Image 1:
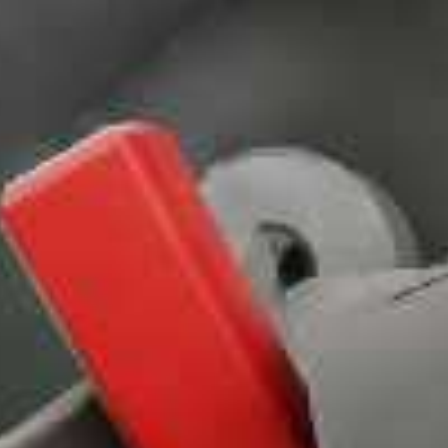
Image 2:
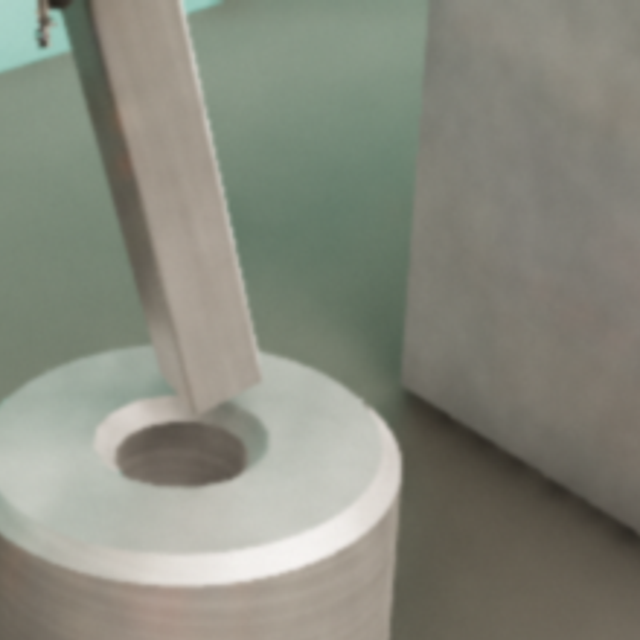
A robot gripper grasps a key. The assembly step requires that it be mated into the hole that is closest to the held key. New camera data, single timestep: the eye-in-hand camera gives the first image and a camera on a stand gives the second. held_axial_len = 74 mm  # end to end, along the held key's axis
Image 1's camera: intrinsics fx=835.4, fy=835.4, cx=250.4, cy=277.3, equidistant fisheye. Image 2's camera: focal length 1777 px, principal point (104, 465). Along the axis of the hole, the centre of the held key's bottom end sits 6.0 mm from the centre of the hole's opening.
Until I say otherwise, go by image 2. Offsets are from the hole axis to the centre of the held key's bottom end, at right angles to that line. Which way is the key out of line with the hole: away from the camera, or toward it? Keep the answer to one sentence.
It is out of line away from the camera.

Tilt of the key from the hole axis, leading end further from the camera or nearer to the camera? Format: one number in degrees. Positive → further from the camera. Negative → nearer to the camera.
+16

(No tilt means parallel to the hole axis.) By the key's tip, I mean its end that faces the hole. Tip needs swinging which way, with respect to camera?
Toward the camera.

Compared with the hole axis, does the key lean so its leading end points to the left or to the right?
right

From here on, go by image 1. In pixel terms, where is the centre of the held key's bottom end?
(246, 254)

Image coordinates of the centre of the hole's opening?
(268, 272)

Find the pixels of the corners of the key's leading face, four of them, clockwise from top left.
(214, 244), (256, 222), (279, 264), (236, 286)

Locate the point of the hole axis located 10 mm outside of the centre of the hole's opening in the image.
(248, 273)

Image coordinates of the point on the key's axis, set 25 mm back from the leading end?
(235, 285)

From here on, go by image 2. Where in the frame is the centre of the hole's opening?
(181, 439)

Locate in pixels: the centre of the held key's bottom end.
(212, 378)

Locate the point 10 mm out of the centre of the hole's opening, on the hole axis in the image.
(181, 352)

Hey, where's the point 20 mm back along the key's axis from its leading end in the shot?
(175, 228)

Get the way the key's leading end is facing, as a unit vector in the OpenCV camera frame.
[0.21, 0.65, 0.73]

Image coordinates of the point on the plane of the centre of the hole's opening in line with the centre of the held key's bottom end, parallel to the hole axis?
(211, 430)

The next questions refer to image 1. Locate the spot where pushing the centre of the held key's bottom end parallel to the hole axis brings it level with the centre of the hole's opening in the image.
(258, 254)

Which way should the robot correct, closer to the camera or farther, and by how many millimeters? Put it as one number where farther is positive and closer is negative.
-1.7 mm

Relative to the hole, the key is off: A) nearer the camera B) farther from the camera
B

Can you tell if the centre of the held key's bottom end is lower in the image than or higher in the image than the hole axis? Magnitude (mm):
higher, 3.1 mm

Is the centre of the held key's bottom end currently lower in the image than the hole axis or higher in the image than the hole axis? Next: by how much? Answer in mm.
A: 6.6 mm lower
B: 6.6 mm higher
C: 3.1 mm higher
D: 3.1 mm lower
C
